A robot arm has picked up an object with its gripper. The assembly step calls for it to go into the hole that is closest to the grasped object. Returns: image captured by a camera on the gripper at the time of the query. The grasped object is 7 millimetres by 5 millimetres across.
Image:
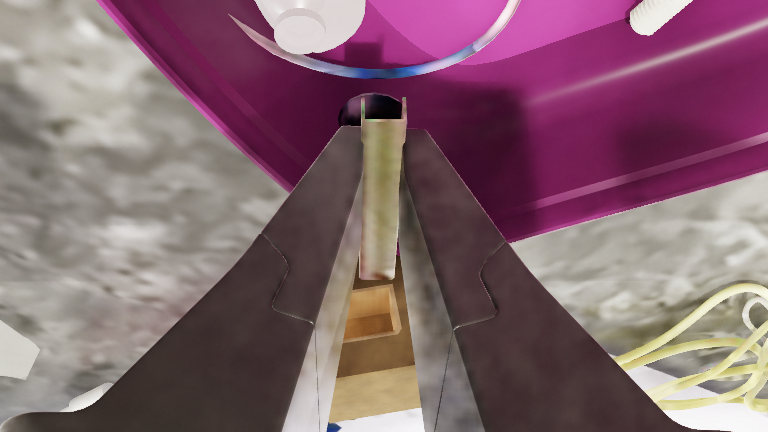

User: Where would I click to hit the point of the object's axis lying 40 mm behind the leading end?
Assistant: x=382, y=143

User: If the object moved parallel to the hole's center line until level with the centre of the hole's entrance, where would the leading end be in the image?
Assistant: x=377, y=288

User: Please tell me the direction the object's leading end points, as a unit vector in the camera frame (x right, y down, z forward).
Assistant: [-0.03, 0.56, 0.83]

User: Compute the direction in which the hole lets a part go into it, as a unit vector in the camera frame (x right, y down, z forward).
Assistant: [0.02, 0.59, 0.81]

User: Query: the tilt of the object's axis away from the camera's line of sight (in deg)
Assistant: 31°

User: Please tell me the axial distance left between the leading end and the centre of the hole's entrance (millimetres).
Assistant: 7.6 mm

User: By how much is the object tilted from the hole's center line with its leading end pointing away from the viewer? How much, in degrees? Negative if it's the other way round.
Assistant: 2

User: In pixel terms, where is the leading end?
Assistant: x=376, y=268

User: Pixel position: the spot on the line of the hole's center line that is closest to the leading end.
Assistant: x=361, y=294

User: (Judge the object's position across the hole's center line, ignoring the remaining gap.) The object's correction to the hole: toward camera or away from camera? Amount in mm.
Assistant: Toward camera, 5.7 mm.

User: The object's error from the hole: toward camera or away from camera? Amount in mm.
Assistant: Away from camera, 5.7 mm.

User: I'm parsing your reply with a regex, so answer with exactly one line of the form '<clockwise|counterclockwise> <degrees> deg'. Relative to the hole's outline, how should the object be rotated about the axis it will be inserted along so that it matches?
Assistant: counterclockwise 9 deg

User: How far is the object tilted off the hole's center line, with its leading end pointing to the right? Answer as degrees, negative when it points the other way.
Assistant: -3

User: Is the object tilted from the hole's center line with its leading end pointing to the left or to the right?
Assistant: left

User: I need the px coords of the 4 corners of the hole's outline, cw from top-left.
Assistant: x=329, y=296, x=389, y=287, x=398, y=330, x=336, y=340

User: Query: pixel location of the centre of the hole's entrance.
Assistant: x=363, y=313
